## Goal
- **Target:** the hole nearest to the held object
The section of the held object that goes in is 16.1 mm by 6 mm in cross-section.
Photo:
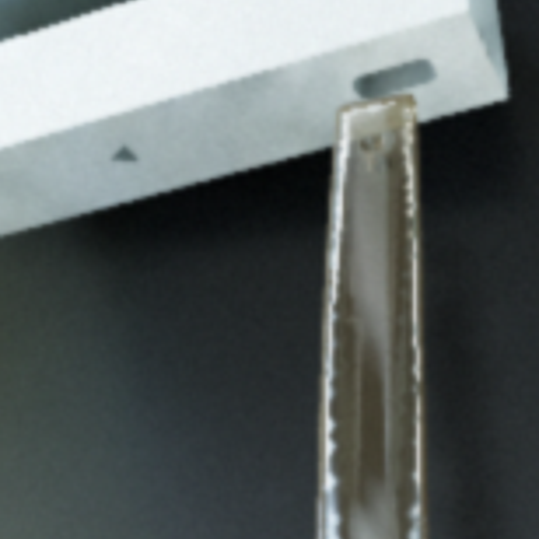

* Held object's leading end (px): [376, 104]
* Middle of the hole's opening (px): [394, 79]
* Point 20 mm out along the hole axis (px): [397, 158]
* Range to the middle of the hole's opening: 20.2 cm
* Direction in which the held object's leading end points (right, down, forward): [-0.02, -0.62, 0.78]
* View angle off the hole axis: 46.9°
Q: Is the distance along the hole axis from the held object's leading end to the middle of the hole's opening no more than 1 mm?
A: No
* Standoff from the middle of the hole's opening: 5 mm
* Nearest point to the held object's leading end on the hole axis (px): [395, 97]
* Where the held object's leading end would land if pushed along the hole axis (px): [376, 87]
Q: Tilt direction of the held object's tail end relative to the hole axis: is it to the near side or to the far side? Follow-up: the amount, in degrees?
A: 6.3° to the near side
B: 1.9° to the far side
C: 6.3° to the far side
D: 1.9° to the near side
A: A
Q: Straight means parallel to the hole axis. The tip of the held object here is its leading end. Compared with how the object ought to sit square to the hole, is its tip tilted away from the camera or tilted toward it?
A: Away from the camera
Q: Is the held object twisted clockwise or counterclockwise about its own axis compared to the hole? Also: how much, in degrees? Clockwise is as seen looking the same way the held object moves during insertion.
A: 8.3° clockwise
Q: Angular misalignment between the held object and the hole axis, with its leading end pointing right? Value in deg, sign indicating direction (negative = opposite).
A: +0.7
